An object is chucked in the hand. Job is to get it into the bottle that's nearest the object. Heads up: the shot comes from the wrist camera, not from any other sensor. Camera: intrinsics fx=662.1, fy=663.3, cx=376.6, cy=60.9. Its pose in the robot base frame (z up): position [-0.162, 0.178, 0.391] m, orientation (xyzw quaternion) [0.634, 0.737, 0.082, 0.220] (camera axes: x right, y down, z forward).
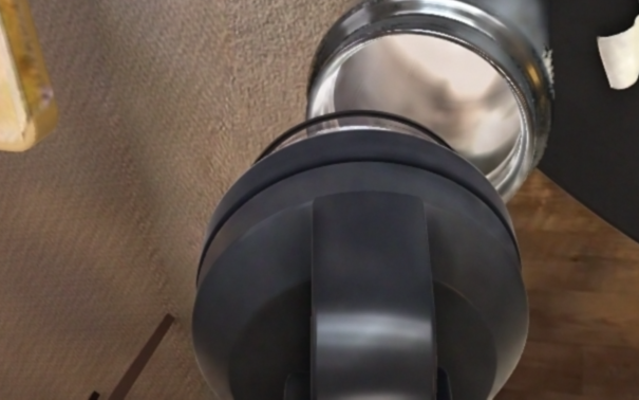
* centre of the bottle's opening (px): (415, 137)
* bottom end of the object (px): (358, 213)
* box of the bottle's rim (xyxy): [310, 35, 528, 227]
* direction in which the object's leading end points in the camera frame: [-0.05, -0.38, 0.92]
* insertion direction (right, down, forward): [0.22, -0.40, 0.89]
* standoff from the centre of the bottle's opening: 31.5 mm
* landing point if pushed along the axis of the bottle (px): (382, 155)
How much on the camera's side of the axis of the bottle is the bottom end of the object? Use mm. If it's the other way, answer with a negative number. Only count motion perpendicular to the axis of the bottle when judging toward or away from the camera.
-11.1
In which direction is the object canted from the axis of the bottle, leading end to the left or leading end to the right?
left
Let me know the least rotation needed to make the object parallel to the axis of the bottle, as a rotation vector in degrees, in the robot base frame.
[15, 3, 0]
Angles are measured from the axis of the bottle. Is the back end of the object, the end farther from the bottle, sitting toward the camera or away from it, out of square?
Toward the camera
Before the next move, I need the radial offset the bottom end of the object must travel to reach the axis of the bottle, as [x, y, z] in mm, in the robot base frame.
[-9.4, 10.0, 0.0]
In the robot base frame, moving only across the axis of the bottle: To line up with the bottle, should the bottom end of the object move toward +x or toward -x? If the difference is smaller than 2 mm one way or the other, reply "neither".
-x
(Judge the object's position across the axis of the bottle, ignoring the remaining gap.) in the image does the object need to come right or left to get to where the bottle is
right
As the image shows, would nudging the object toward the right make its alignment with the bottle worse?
No
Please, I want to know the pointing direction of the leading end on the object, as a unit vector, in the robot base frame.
[0.06, -0.26, -0.96]
